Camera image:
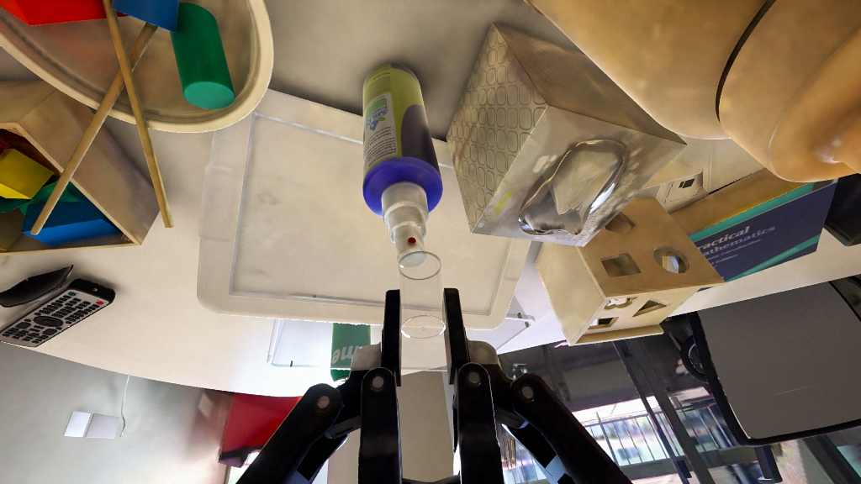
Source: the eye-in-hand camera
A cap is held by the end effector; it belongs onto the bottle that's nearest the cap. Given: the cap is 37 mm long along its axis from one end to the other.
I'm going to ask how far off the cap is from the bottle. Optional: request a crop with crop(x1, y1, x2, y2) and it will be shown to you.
crop(360, 220, 490, 350)
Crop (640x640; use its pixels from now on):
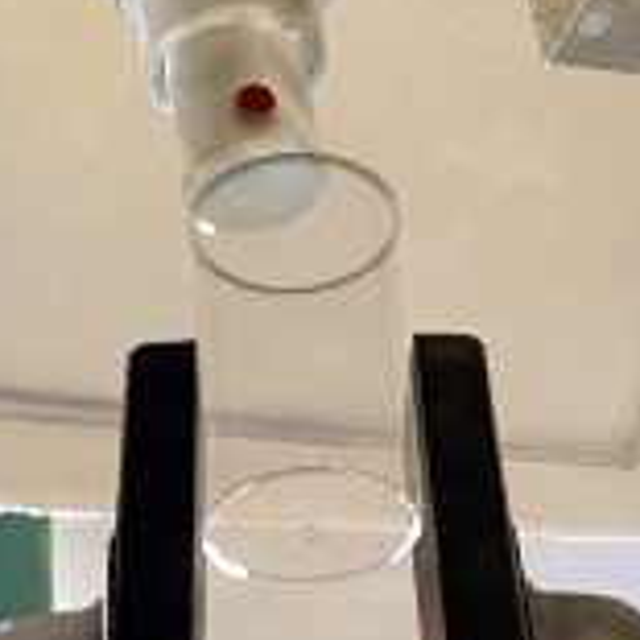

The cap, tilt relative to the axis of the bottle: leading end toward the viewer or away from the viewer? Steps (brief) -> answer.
If it were straight, the cap would be seen about 55° from end-on
It's seen about 49° from end-on
Its rear end leans 55 - 49 = 6° toward the viewer, so its leading end points away from the viewer
So: away

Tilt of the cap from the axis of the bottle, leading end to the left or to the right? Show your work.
Leading end at (294, 225)
30 mm back along its center line: (307, 467)
If it were straight, that would be at (328, 480)
The difference has a component of 18.8 px to the left
At about 10.56 px/mm, that's 18.8 / 10.56 = 1.8 mm
Its rear end leans asin(1.8 / 30) = 3° that way, so its leading end points to the right
So: right
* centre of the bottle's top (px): (254, 197)
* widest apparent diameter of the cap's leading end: 215 px
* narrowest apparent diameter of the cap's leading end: 140 px
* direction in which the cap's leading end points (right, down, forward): [-0.07, -0.71, 0.71]
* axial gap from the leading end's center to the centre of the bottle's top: 3.9 mm
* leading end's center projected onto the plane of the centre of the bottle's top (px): (290, 196)
